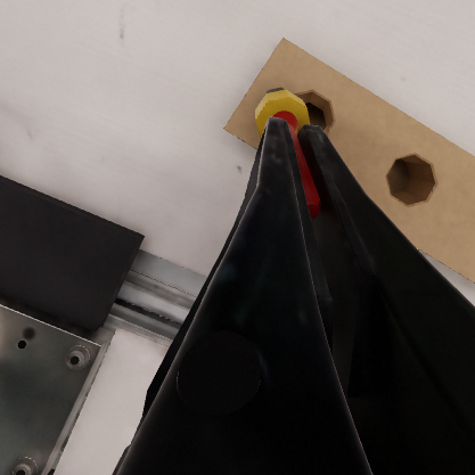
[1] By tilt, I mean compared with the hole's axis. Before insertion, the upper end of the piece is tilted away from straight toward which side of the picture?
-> Right
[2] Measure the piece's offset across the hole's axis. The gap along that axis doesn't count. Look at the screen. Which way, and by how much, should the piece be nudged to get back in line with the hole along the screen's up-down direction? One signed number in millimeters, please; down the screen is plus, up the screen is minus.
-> +5.2 mm
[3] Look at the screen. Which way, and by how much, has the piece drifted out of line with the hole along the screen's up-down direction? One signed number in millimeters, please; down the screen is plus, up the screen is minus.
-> -5.2 mm
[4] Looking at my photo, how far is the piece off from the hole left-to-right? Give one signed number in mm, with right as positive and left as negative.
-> -15.2 mm
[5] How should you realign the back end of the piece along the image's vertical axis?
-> Tilt it up
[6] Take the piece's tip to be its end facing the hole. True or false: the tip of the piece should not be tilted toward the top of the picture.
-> True
